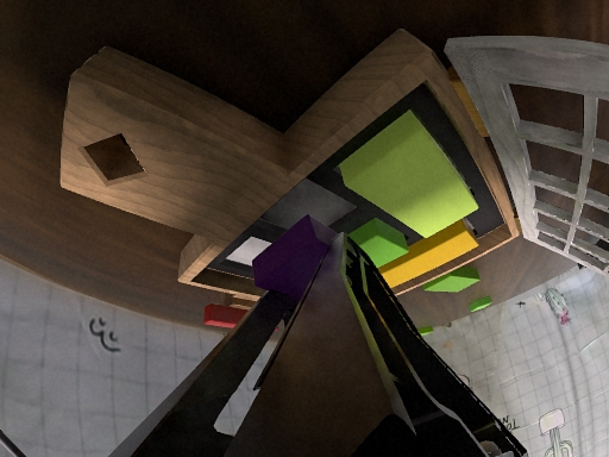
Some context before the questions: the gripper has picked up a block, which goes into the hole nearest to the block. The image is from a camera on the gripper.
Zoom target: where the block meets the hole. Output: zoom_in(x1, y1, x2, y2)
zoom_in(180, 120, 400, 340)
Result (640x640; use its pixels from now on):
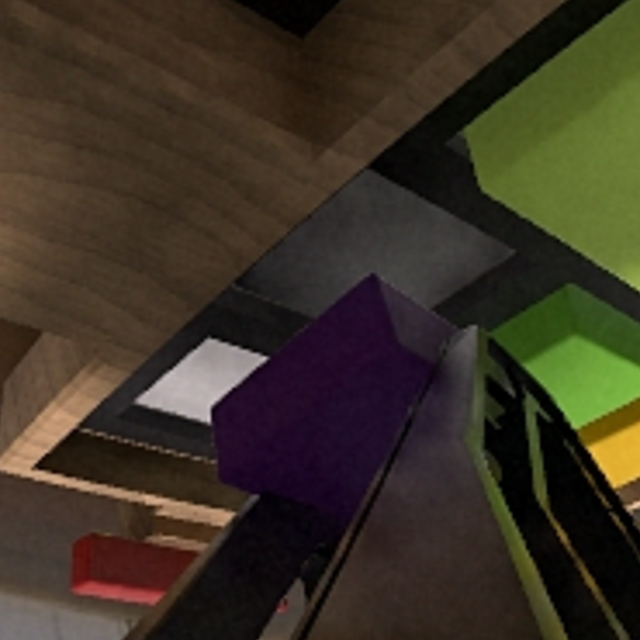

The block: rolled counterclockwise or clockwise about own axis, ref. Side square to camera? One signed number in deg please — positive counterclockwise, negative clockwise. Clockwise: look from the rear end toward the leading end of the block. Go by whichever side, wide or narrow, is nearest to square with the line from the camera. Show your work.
Across its leading end, its midline runs from [289, 441] to [449, 319]
Square to the camera, that would run from [257, 413] to [471, 354]
So it's rolled about 33° counterclockwise
Answer: 33

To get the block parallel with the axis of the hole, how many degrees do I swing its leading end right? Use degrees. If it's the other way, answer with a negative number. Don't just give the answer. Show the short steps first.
Leading end at [364, 384]
10 mm back along its center line: [382, 451]
If it were straight, that would be at [373, 460]
The difference has a component of 10.6 px right
At about 8.71 px/mm, that's 10.6 / 8.71 = 1.2 mm
Its rear end leans asin(1.2 / 10) = 7° that way, so its leading end points left
Answer: 7

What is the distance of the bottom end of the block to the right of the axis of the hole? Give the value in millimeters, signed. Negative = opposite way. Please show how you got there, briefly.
Leading end at [364, 384], hole at [375, 282]
Gap along the axis ≈ 12.0 mm
Pushed straight in, it lands at [354, 302]
Its miss has a component of 23.3 px left
Scale that way ≈ 7.84 px/mm
Offset = 23.3 / 7.84 = 3.0 mm
Answer: -3.0

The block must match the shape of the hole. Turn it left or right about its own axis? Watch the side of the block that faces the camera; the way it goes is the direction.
Left

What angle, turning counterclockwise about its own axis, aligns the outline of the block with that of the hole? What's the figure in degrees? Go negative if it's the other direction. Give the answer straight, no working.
7

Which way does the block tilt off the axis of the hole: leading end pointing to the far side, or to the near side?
Far side

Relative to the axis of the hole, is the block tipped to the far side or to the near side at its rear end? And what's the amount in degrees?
10° to the near side

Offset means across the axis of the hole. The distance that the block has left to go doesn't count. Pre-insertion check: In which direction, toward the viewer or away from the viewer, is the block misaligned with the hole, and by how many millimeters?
Away from the viewer, 3.9 mm

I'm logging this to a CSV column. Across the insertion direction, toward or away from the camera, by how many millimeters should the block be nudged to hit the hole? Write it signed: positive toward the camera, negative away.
3.9

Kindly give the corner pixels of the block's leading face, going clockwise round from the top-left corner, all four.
[206, 406], [370, 267], [512, 362], [359, 470]

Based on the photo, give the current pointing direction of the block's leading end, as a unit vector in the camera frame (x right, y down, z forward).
[-0.21, -0.71, 0.68]

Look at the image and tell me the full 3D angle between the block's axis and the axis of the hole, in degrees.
12
